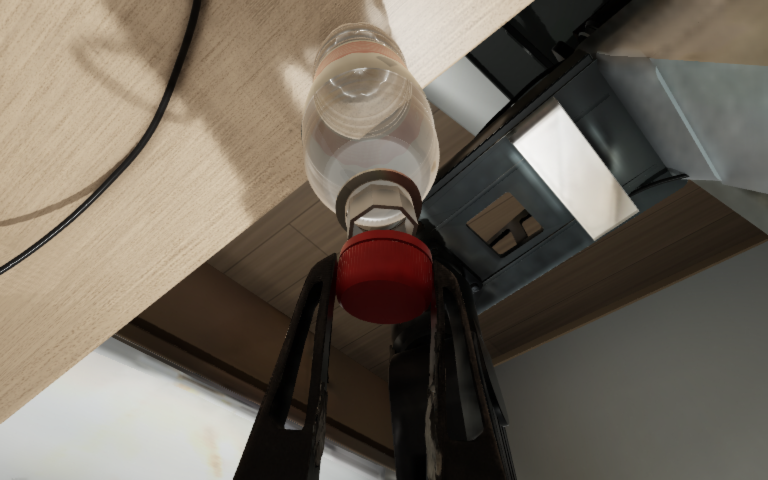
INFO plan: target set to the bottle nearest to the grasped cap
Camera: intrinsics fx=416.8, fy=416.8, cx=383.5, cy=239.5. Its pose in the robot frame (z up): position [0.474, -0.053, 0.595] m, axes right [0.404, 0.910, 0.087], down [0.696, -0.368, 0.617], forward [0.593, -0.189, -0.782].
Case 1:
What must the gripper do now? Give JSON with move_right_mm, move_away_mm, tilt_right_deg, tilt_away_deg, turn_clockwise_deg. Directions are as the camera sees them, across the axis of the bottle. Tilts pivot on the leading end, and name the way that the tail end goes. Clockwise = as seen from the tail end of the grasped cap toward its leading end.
{"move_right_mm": 0.1, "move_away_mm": -1.9, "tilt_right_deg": 9, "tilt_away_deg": -12, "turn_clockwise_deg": 0}
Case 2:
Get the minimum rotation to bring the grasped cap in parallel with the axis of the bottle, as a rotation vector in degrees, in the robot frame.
[-12, -8, 0]
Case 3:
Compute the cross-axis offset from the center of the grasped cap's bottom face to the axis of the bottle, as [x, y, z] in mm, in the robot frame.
[-1.8, 0.7, 0.0]
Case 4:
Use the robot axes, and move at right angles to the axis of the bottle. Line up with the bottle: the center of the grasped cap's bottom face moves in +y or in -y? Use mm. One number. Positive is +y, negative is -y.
0.7
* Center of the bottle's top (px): (382, 233)
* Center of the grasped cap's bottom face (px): (385, 259)
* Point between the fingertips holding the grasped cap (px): (385, 267)
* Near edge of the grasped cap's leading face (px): (380, 229)
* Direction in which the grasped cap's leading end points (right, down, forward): [0.06, -0.77, 0.63]
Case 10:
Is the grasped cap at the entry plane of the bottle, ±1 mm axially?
No
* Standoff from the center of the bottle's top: 11.8 mm
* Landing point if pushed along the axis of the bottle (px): (382, 237)
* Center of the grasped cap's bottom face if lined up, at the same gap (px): (385, 255)
